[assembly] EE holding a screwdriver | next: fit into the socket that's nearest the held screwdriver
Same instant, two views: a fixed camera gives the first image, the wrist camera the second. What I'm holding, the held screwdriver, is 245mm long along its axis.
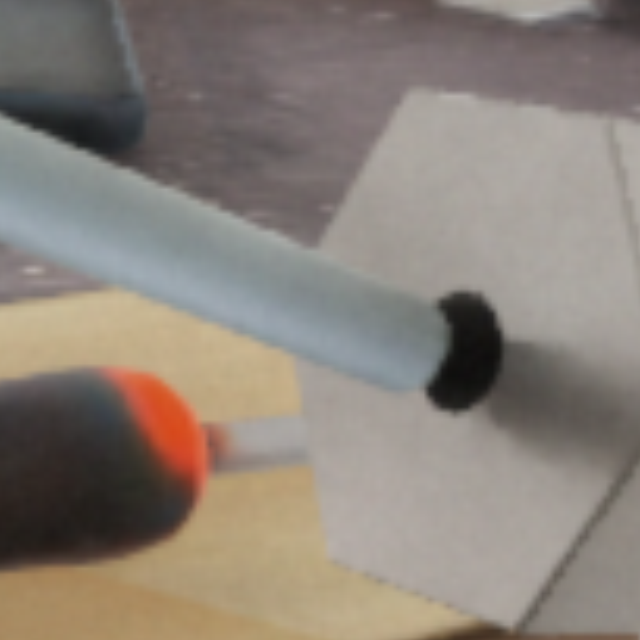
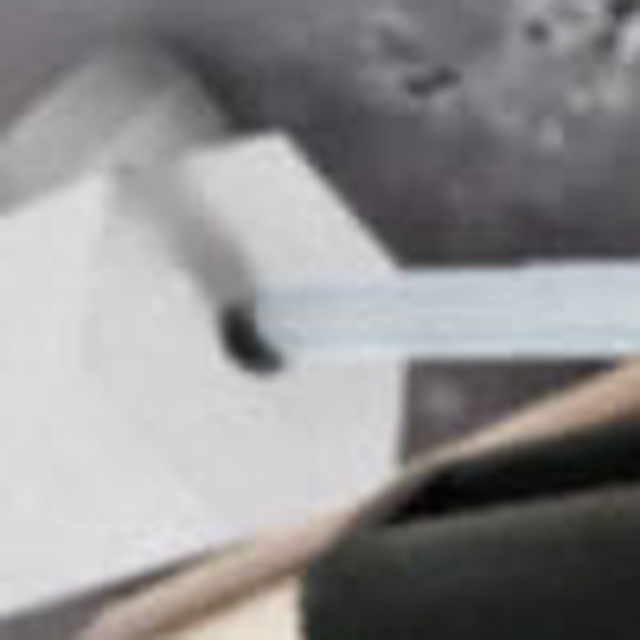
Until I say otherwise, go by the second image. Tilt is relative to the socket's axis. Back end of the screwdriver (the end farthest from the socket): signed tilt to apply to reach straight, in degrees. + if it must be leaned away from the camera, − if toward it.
11°
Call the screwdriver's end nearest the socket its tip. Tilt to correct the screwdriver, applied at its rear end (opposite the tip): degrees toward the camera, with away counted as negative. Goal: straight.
-11°
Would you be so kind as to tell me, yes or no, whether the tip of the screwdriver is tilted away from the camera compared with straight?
Yes
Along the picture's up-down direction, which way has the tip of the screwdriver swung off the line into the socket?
Upward
